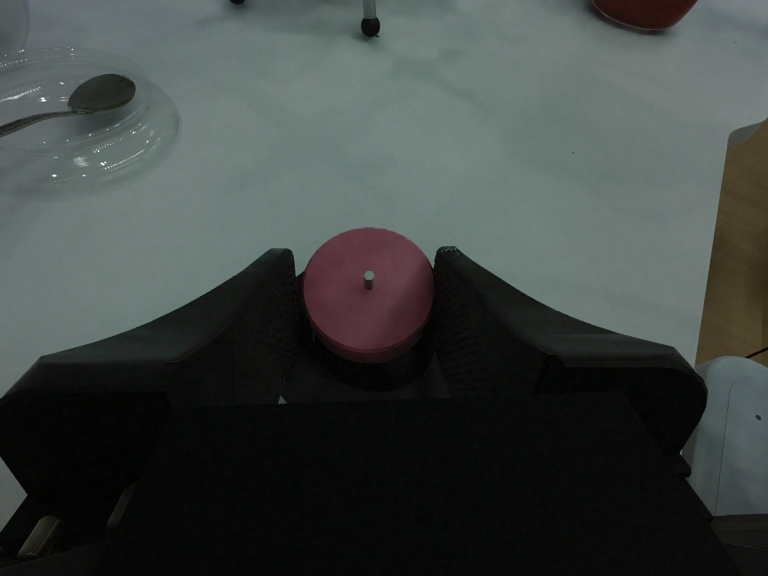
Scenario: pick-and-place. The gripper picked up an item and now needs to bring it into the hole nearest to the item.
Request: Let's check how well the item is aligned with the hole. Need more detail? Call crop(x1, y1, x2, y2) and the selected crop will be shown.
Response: crop(260, 220, 490, 450)
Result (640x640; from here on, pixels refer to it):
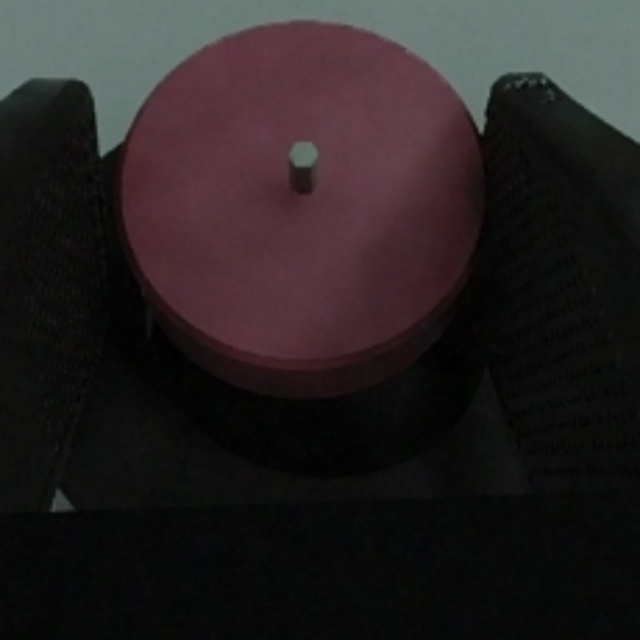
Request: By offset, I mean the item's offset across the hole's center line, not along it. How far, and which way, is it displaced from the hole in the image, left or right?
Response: 3 mm left
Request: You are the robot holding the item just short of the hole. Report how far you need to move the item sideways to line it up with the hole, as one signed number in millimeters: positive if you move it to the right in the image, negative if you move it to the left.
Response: +3 mm
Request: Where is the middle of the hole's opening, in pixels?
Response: [320, 316]
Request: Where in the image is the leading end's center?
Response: [305, 230]
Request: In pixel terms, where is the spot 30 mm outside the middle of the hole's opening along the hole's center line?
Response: [361, 142]
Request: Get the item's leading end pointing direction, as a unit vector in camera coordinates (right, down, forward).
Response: [-0.02, 0.38, 0.93]
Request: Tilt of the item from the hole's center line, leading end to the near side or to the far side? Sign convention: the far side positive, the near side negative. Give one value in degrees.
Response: 16
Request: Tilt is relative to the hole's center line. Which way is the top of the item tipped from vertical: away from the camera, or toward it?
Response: toward
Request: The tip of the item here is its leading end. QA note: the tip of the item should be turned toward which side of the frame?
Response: Left
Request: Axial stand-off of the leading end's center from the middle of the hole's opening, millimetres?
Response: 9 mm
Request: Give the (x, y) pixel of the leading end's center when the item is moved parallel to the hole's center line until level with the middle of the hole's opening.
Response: [296, 276]
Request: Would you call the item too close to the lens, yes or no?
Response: No
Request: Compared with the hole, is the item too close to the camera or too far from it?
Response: Too far
